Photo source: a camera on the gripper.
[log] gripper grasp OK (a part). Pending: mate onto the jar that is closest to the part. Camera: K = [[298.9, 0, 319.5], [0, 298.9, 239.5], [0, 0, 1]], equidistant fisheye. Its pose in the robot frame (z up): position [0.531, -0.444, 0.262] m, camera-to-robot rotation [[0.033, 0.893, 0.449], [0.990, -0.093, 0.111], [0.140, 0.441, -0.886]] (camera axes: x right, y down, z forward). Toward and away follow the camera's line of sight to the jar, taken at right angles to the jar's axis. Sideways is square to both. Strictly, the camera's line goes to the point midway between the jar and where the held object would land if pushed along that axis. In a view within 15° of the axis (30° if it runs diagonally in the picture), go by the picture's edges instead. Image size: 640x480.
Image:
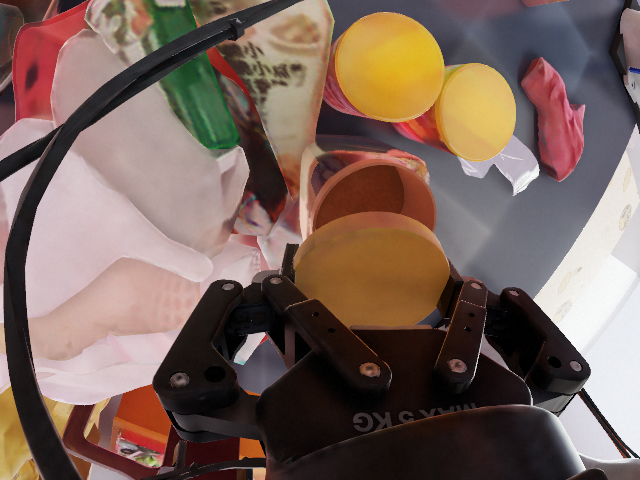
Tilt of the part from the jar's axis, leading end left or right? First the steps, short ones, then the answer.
Leading end at [369, 277]
10 mm back along its center line: [371, 292]
If it were straight, that would be at [374, 288]
The difference has a component of 5.0 px left
At about 2.08 px/mm, that's 5.0 / 2.08 = 2.4 mm
Its rear end leans asin(2.4 / 10) = 14° that way, so its leading end points right
Answer: right
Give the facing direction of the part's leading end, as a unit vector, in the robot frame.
[-0.20, 0.16, -0.97]
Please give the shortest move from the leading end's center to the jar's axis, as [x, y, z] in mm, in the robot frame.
[-15.8, 11.7, 0.0]
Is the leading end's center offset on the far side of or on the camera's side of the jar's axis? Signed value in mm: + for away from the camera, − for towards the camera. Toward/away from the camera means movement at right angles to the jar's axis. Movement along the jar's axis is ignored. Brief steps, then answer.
Leading end at [369, 277], jar at [378, 227]
Gap along the axis ≈ 24.2 mm
Pushed straight on, it lands at [357, 254]
Its miss has a component of 11.6 px away from the camera
Scale that way ≈ 1.51 px/mm
Offset = 11.6 / 1.51 = 7.7 mm
Answer: 7.7
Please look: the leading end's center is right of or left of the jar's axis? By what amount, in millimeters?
left, 18.1 mm
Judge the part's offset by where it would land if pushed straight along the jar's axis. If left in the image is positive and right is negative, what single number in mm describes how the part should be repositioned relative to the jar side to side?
-18.1 mm
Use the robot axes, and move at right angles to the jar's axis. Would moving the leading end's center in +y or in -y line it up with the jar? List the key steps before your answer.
Move right ≈ 18.1 mm, along [-0.51, 0.86, 0.00]
Move away from the camera ≈ -7.7 mm, along [0.86, 0.51, 0.00]
y: 18.1 × 0.86 + -7.7 × 0.51 = 11.6 mm
Answer: +y
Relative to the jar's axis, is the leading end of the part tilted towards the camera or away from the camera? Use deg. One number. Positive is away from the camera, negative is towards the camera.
-5
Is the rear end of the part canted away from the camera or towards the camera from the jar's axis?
away
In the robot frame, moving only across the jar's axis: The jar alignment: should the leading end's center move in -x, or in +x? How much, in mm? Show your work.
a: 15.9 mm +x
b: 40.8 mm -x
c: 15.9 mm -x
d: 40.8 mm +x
Move right ≈ 18.1 mm, along [-0.51, 0.86, 0.00]
Move away from the camera ≈ -7.7 mm, along [0.86, 0.51, 0.00]
x: 18.1 × -0.51 + -7.7 × 0.86 = -15.9 mm
Answer: c
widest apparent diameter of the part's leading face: 155 px
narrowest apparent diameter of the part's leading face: 110 px
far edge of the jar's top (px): [403, 271]
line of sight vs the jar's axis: 31°
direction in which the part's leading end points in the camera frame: [0.01, -0.62, 0.78]
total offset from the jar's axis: 19.7 mm
